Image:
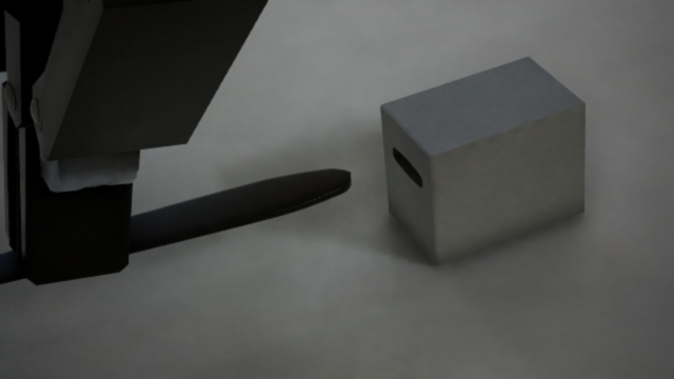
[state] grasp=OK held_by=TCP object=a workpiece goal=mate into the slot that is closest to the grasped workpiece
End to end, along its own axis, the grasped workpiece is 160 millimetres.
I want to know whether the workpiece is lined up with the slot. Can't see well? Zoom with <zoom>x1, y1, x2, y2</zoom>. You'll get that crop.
<zoom>160, 0, 530, 370</zoom>
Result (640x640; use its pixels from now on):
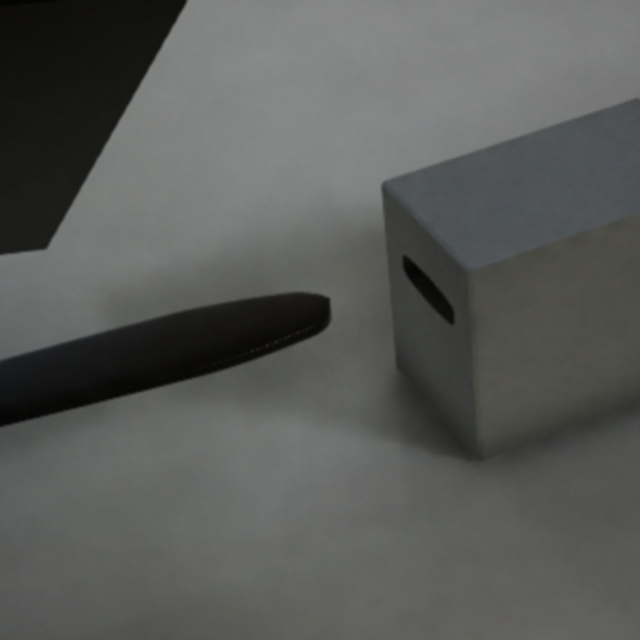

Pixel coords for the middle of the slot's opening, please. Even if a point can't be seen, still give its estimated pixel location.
(428, 289)

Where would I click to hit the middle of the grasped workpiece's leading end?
(329, 306)

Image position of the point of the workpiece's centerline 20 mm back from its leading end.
(182, 345)

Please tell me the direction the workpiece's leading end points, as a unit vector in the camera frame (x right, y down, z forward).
[0.92, -0.25, 0.30]

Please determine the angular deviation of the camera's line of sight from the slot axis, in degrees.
70°

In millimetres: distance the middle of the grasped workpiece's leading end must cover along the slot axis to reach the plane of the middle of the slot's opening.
13.6 mm

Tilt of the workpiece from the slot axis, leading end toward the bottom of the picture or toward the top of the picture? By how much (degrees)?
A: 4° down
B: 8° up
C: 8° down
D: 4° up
A

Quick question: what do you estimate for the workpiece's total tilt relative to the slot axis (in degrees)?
4°
